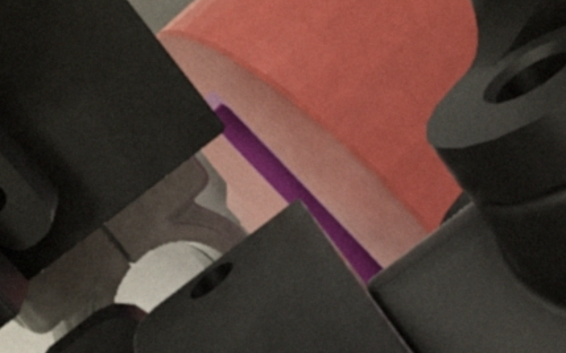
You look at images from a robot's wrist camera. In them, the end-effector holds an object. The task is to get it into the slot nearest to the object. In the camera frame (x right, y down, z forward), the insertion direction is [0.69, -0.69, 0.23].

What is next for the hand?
Swing the object's rear end 10° away from the viewer, pivoting on its leading end. Roll it 14° anticlockwise, as seen from its rear end. Move the object 5.7 mm to the right and 4.7 mm away from the viewer. Then guide it straight in.
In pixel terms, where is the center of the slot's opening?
(314, 213)
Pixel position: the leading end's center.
(248, 235)
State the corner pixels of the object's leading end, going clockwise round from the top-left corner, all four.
(151, 131), (181, 125), (343, 337), (304, 328)
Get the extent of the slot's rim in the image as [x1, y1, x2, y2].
[206, 100, 430, 317]
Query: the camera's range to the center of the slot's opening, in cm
16.7 cm
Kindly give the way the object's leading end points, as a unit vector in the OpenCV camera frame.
[0.66, -0.64, 0.39]
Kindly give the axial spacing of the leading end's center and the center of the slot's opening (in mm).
12.2 mm
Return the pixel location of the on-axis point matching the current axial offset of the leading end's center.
(267, 260)
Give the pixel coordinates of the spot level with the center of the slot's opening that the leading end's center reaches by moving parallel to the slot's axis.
(295, 187)
